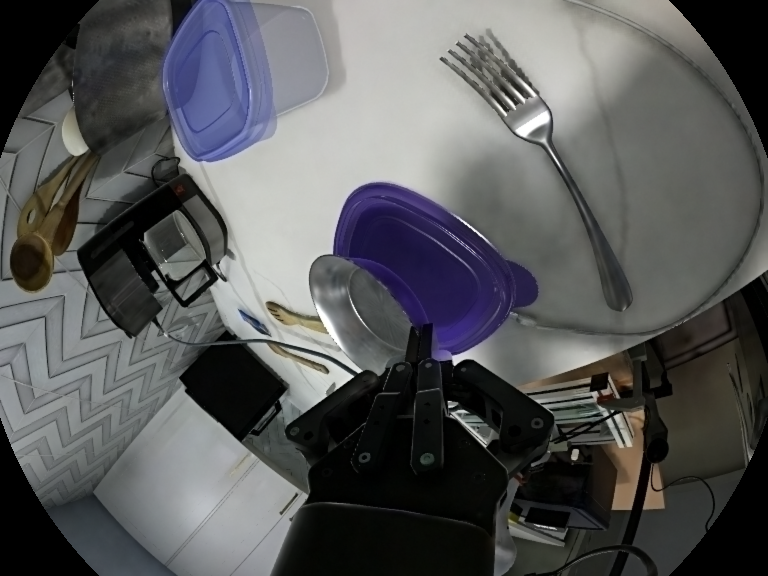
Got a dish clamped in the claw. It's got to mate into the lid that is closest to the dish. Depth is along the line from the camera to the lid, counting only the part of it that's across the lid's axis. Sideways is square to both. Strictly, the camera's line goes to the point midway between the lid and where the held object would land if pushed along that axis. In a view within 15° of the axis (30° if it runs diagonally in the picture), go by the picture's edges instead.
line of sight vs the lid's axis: 52 degrees
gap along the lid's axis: 26.1 mm
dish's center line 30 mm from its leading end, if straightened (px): (365, 335)

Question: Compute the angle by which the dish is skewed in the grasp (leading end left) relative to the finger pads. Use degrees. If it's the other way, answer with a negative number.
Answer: -33
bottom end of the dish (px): (385, 310)
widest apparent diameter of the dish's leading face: 113 px
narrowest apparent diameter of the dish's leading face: 60 px
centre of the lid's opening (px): (404, 289)

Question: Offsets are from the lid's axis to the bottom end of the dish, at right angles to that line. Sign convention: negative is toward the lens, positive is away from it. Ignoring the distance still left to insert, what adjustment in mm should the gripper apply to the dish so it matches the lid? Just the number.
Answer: -6.1

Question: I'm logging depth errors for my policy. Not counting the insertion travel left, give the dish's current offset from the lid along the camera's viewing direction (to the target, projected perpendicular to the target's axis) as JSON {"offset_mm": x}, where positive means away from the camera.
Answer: {"offset_mm": 6.1}
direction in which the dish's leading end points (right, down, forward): [0.67, -0.49, 0.56]

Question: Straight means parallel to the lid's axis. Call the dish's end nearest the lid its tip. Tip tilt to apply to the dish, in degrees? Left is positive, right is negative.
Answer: +11°

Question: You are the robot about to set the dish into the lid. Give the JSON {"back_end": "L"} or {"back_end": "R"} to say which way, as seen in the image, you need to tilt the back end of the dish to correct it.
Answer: {"back_end": "R"}
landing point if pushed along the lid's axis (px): (400, 291)
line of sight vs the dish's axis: 59 degrees
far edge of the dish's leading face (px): (369, 330)
